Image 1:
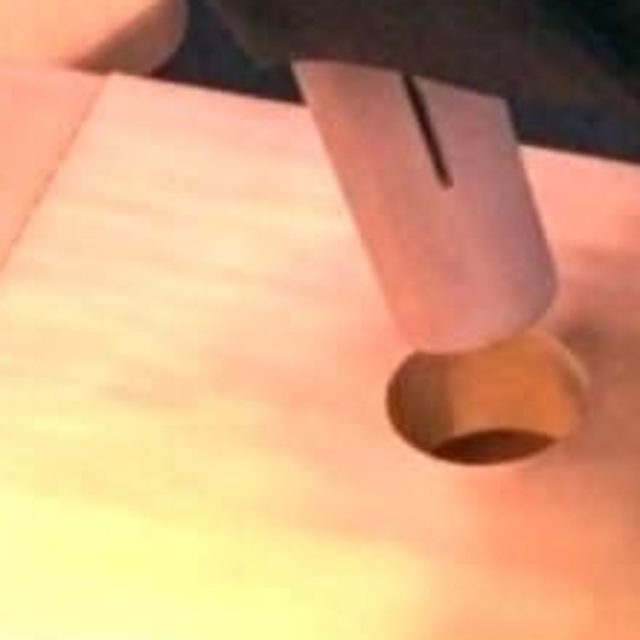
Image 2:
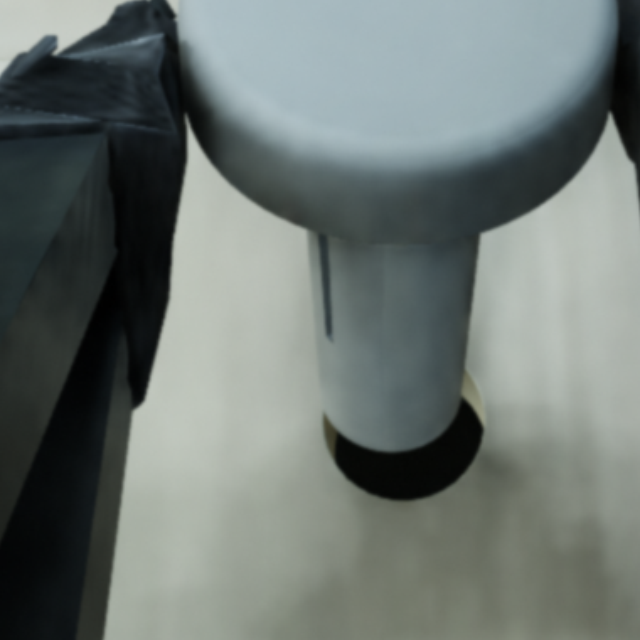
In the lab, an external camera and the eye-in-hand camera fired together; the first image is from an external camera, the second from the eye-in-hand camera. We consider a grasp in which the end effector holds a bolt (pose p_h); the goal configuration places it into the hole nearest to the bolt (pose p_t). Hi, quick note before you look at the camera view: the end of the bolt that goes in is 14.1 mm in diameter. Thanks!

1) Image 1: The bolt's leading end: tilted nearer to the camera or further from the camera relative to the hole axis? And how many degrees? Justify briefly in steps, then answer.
If it were straight, the bolt would be seen about 48° from end-on
It's seen about 59° from end-on
Its back end leans 59 - 48 = 11° further from the camera, so its leading end points nearer to the camera
=> nearer, 11°

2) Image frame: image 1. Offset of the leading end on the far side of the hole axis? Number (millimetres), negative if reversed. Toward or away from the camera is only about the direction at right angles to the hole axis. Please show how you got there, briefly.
Image 1: leading end at (478, 306), hole at (486, 394)
Image 2: leading end at (390, 391), hole at (403, 419)
Let g be the gap along the axis, d the offset away from image 1's camera, and s the offset to the right in image 1
s ≈ 0.1 mm
In image 1 it looks 7.1 mm out along the axis: 0.73 g + 0.68 d = 7.1
In image 2 it looks -0.6 mm across the axis (right is positive): 0.97 d + 0.22 s = -0.6
Solving: g = 10.3 mm, d = -0.6 mm
=> -0.6
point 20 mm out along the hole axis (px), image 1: (467, 211)
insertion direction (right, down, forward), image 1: [0.10, 0.72, 0.68]
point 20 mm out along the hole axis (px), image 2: (388, 355)
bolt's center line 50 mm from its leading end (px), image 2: (396, 38)
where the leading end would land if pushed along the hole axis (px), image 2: (397, 422)
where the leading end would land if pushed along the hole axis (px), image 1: (487, 400)
